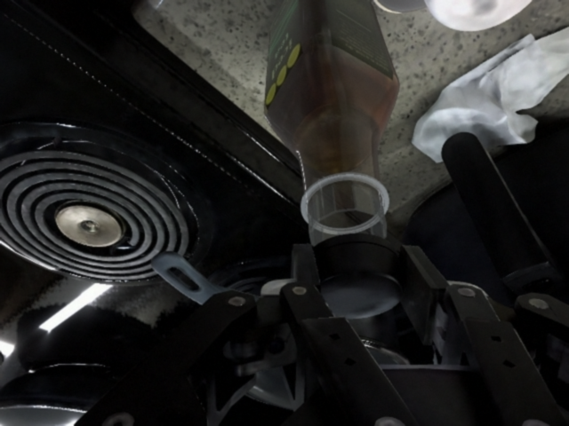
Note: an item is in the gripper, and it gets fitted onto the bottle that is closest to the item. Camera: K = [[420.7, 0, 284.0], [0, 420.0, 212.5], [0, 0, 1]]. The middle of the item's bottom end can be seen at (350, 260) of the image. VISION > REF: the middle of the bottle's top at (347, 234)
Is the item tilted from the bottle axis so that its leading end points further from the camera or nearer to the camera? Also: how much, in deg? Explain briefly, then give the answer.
Leading end at (350, 260)
10 mm back along its center line: (353, 280)
If it were straight, that would be at (353, 280)
The difference has a component of 0.4 px further from the camera
At about 1.37 px/mm, that's 0.4 / 1.37 = 0.3 mm
Its rear end leans asin(0.3 / 10) = 2° that way, so its leading end points nearer to the camera
=> 2° nearer

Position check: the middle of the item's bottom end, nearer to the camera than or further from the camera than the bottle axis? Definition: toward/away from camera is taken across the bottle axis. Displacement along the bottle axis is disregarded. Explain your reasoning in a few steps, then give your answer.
Leading end at (350, 260), bottle at (347, 234)
Gap along the axis ≈ 8.5 mm
Pushed straight on, it lands at (348, 244)
Its miss has a component of 9.6 px further from the camera
Scale that way ≈ 1.46 px/mm
Offset = 9.6 / 1.46 = 6.6 mm
=> further
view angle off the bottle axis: 51°
